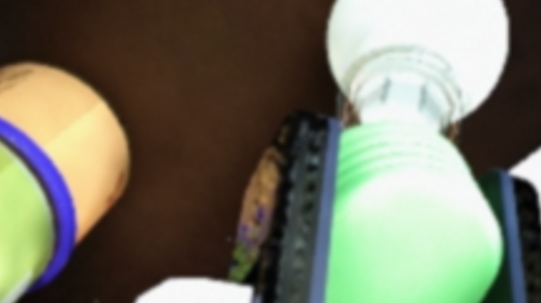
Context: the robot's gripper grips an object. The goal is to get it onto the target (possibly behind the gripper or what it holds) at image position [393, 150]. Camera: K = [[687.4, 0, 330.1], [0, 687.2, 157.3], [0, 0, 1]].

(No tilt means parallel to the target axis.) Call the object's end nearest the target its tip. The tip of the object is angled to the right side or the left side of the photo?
It is angled to the left side.

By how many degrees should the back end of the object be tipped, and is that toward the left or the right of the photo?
15°, toward the left.

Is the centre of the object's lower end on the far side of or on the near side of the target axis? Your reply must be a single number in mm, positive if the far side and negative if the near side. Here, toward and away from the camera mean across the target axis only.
-5.2

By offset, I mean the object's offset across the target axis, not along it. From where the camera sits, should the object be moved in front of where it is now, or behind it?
behind

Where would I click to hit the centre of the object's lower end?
(382, 196)

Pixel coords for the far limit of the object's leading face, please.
(367, 268)

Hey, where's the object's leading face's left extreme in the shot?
(295, 189)

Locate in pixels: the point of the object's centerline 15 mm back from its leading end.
(400, 256)

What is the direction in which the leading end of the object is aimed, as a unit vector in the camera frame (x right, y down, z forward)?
[-0.09, -0.45, 0.89]

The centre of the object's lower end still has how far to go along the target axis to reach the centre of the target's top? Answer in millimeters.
26.7 mm

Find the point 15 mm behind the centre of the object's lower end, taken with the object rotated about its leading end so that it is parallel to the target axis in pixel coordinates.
(370, 254)

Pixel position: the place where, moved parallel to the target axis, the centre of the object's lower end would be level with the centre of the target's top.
(397, 124)

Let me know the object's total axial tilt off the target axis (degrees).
15°
